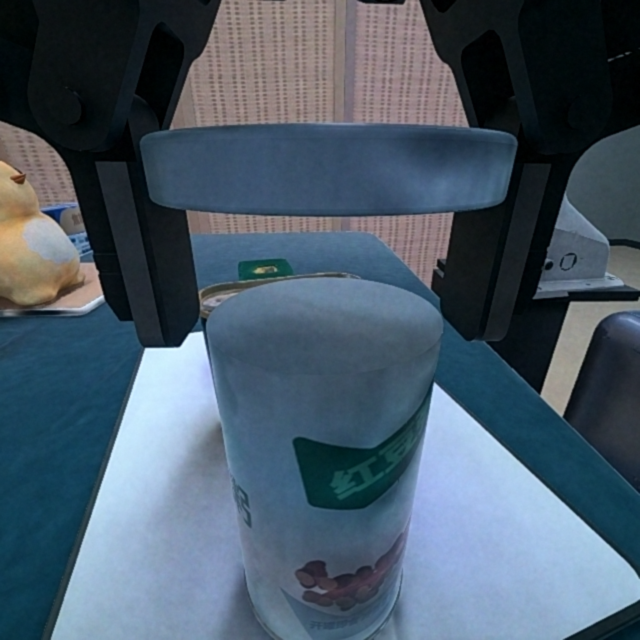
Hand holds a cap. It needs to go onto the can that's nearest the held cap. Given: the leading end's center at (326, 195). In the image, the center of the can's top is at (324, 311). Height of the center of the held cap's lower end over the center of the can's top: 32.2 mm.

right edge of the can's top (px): (438, 310)
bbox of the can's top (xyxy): [206, 277, 443, 374]
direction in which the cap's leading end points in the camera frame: [0.00, 0.91, 0.42]
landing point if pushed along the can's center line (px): (326, 333)

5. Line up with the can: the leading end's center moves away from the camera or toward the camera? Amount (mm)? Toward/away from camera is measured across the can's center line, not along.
14.2 mm away

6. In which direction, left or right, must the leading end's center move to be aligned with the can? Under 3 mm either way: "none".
none

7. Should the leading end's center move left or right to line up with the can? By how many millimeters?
0.7 mm left
